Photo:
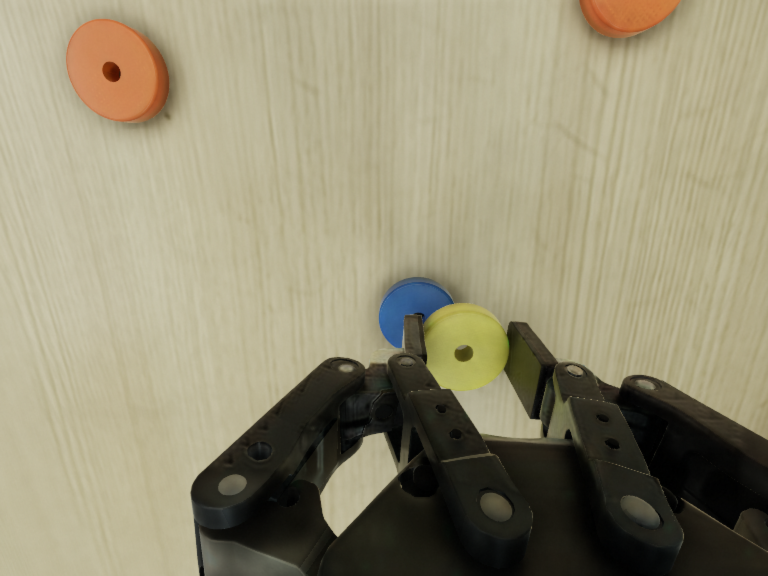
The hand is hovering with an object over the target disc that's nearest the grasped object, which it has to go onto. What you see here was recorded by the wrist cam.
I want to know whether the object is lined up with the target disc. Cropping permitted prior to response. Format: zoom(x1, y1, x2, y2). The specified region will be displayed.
zoom(340, 220, 570, 450)
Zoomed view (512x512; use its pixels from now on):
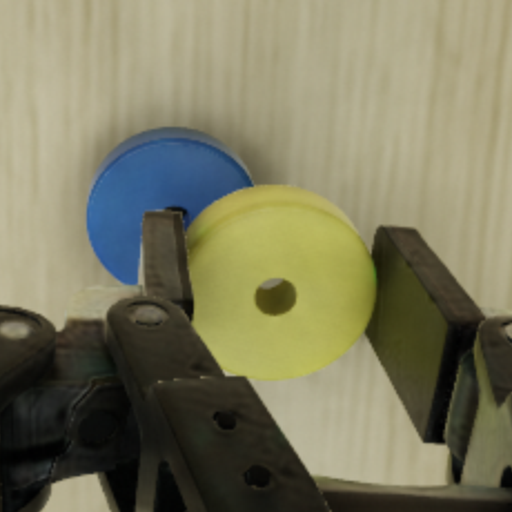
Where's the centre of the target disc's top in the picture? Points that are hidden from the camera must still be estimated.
(173, 221)
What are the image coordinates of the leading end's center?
(267, 271)
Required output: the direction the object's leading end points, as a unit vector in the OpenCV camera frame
[0.01, -0.34, 0.94]
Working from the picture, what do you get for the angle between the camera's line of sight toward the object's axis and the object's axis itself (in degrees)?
29.2 degrees
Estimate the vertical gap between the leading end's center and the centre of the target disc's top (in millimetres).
20 mm
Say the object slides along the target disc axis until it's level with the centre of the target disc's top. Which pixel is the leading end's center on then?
(253, 229)
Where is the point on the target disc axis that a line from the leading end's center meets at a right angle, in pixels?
(179, 263)
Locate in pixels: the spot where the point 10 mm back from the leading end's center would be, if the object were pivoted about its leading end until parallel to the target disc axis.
(275, 295)
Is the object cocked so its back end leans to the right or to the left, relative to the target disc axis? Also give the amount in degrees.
right, 0.4 degrees
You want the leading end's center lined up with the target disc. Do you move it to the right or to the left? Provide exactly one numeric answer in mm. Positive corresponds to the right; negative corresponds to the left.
-16
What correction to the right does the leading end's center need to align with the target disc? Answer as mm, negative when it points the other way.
-16
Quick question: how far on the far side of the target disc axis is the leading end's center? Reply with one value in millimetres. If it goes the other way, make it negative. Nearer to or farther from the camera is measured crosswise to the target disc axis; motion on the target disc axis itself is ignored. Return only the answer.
6
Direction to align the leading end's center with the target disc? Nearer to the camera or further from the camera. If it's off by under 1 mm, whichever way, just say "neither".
nearer
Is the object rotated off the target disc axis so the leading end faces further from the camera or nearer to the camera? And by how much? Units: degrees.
nearer, 1.5 degrees
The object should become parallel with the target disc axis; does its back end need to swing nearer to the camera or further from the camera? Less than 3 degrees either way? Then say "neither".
neither
